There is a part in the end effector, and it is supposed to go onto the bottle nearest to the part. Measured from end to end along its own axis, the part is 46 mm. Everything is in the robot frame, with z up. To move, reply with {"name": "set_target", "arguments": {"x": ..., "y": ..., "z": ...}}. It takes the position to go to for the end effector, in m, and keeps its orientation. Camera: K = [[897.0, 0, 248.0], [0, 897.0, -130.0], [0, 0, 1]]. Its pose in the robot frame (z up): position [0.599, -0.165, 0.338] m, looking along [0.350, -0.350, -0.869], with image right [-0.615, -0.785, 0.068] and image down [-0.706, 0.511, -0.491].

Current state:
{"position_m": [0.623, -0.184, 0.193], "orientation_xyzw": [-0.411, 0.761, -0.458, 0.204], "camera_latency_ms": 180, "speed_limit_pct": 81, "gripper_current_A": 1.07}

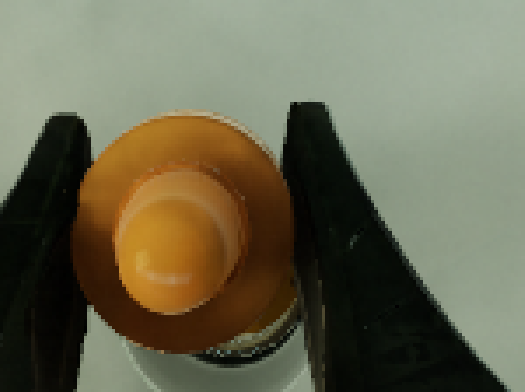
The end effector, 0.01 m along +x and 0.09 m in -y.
{"name": "set_target", "arguments": {"x": 0.633, "y": -0.274, "z": 0.193}}
